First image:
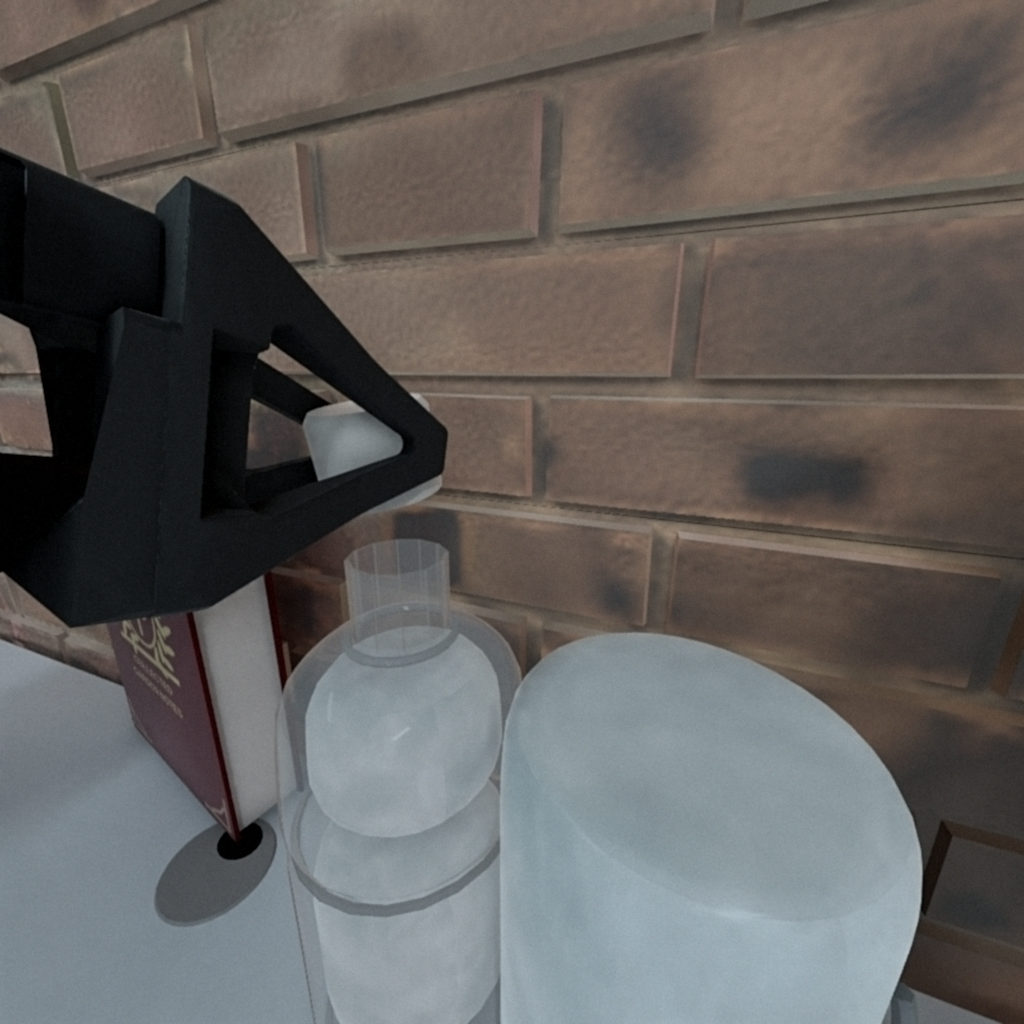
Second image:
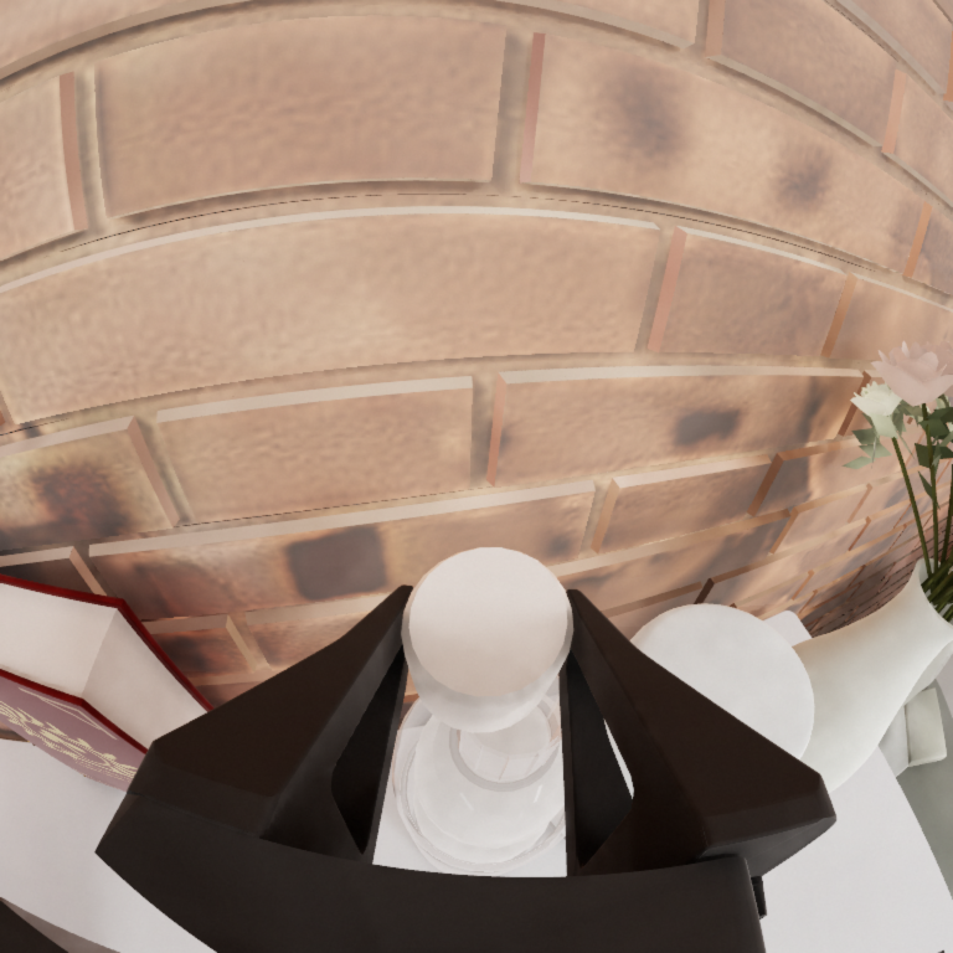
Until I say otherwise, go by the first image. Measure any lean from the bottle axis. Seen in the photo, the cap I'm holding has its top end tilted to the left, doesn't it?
Yes
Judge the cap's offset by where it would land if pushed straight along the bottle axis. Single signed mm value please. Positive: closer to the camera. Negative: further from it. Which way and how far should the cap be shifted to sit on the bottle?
11
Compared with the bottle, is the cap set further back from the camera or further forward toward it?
Further back
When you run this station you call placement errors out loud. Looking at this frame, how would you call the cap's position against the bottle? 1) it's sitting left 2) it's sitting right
1
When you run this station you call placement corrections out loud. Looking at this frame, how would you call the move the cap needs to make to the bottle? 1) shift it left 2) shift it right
2
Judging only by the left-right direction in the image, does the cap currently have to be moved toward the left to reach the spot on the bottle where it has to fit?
No
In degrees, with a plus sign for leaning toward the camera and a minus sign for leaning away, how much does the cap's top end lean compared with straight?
+4.6°
